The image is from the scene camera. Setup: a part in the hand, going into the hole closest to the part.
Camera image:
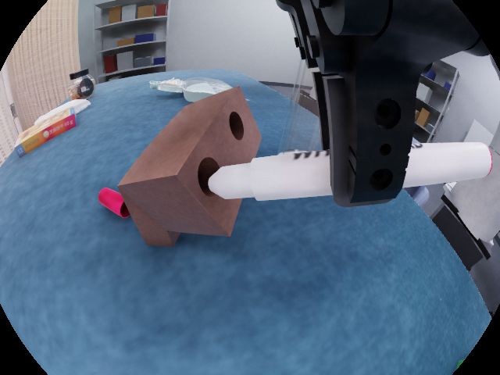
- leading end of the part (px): [211, 184]
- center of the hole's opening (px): [210, 177]
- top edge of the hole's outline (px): [208, 157]
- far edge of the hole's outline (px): [221, 176]
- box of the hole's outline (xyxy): [197, 157, 221, 197]
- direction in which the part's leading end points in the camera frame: [-0.95, 0.09, 0.30]
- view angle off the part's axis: 61.0°
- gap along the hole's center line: 2 mm
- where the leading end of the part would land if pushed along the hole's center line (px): [207, 184]
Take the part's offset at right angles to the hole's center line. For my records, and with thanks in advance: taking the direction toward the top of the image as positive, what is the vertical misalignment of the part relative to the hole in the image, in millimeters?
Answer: -3 mm
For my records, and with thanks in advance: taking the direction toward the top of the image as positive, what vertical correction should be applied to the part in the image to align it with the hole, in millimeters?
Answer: +3 mm
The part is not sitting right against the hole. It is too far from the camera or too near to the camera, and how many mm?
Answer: Too near to the camera, by 3 mm.
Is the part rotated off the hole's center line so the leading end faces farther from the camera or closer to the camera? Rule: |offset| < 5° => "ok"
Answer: closer
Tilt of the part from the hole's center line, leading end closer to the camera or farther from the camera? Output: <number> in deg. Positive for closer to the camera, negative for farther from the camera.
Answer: 7.5
